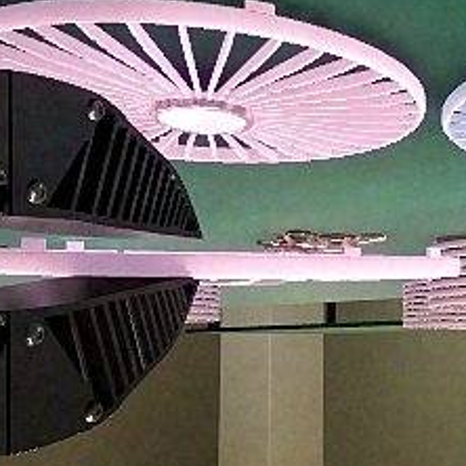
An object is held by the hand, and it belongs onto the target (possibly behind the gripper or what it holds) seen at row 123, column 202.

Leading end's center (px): (234, 244)
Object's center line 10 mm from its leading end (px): (234, 275)
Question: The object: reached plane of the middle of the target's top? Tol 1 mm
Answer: No
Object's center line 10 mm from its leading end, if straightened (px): (234, 275)
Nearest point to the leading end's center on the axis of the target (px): (199, 244)
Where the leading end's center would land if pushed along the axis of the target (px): (237, 122)
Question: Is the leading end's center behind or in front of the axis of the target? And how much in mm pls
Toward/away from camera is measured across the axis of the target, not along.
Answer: Unclear from this view: probably between 9.0 mm in front and 1.0 mm behind. I'd look again from closer, or from another side.
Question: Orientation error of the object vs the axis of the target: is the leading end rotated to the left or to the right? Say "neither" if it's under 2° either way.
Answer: neither
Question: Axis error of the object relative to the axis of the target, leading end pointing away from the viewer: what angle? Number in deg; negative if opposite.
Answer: -7
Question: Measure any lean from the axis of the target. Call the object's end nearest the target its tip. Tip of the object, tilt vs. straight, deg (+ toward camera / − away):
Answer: 7°
